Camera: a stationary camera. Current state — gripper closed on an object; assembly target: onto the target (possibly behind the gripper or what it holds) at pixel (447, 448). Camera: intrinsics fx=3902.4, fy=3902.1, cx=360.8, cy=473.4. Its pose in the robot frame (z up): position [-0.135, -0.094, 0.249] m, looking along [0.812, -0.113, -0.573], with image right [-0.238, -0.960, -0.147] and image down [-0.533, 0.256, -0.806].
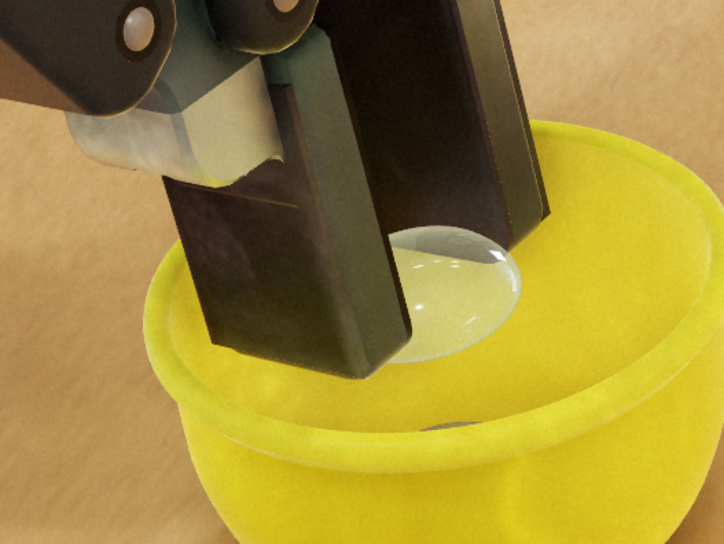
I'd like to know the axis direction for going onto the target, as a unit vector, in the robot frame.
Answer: [0.00, 0.00, -1.00]
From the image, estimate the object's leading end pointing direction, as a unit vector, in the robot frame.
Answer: [-0.04, -0.04, -1.00]
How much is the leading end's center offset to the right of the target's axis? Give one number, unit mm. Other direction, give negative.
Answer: 0.0
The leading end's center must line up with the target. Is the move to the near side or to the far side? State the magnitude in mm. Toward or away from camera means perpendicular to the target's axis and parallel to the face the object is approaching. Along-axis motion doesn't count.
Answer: 0.2 mm to the near side
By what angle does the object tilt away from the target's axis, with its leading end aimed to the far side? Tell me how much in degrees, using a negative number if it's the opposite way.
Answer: -2
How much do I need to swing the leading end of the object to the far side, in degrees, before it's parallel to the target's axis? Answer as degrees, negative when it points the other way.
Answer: 2
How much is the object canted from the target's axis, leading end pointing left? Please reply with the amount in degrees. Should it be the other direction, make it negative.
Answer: -3
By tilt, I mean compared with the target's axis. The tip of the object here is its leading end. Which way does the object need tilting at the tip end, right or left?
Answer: Left
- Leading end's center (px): (425, 319)
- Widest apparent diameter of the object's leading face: 197 px
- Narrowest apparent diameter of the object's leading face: 101 px
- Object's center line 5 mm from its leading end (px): (416, 277)
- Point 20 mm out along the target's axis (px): (420, 286)
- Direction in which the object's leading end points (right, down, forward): [0.20, 0.82, 0.54]
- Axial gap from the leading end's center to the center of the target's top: 15.9 mm
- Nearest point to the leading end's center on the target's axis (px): (426, 320)
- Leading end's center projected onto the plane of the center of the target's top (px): (446, 447)
